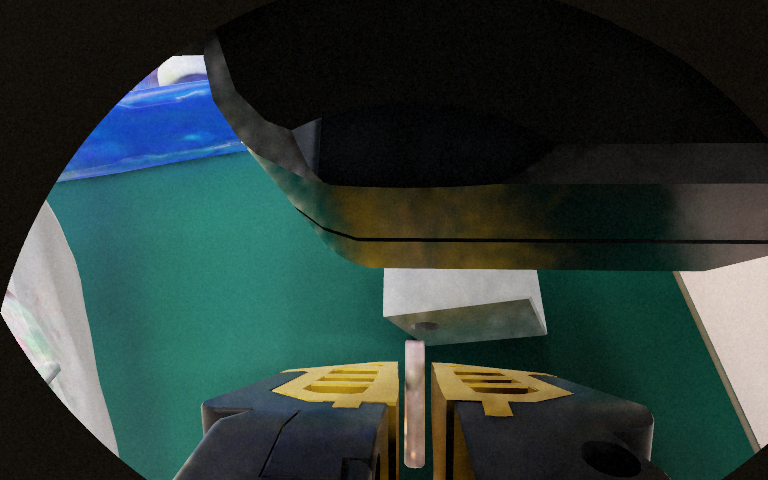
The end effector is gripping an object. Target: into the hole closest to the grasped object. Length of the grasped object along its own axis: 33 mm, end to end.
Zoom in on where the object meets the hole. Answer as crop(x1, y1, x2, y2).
crop(320, 280, 520, 480)
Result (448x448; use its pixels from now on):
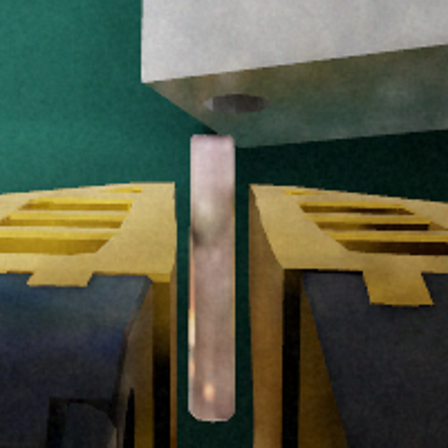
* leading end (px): (212, 135)
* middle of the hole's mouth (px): (236, 104)
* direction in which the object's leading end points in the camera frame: [0.02, -0.97, 0.23]
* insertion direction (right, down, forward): [0.02, -0.88, 0.48]
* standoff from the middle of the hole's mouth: 3.4 mm
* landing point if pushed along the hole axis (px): (211, 109)
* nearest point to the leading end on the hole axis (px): (237, 130)
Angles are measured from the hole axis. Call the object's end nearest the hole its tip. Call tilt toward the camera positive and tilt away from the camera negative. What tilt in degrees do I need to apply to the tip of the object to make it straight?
-15°
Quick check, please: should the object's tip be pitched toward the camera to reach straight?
No
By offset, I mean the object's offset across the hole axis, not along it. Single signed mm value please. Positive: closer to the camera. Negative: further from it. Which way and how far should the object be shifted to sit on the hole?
2.4
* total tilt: 15 degrees
